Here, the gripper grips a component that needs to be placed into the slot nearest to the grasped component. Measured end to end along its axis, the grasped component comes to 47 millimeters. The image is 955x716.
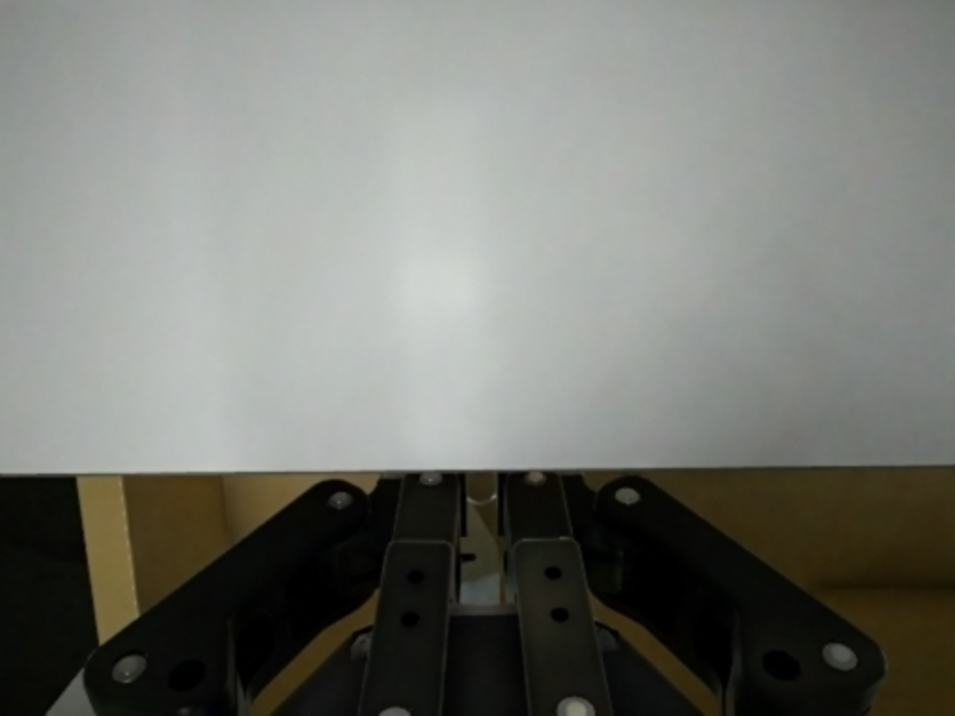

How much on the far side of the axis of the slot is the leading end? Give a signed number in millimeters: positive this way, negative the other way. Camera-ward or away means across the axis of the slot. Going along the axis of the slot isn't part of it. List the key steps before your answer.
Leading end at [481, 505], slot at [448, 558]
Gap along the axis ≈ 21.7 mm
Pushed straight in, it lands at [480, 576]
Its miss has a component of 19.0 px nearer to the camera
Scale that way ≈ 1.69 px/mm
Offset = 19.0 / 1.69 = 11.2 mm
Answer: -11.2
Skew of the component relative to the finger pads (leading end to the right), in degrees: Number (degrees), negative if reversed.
-1
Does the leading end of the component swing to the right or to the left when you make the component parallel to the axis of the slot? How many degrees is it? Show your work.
Leading end at [481, 505]
10 mm back along its center line: [481, 473]
If it were straight, that would be at [481, 471]
The difference has a component of 0.1 px to the left
At about 3.68 px/mm, that's 0.1 / 3.68 = 0.0 mm
Its back end leans asin(0.0 / 10) = 0° that way
Answer: 0 deg
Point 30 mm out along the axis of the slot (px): [448, 462]
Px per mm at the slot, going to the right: 3.4
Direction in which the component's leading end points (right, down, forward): [0.00, 0.93, 0.38]
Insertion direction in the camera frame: [0.00, 0.97, 0.23]
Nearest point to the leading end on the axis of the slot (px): [448, 489]
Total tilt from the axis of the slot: 9 deg
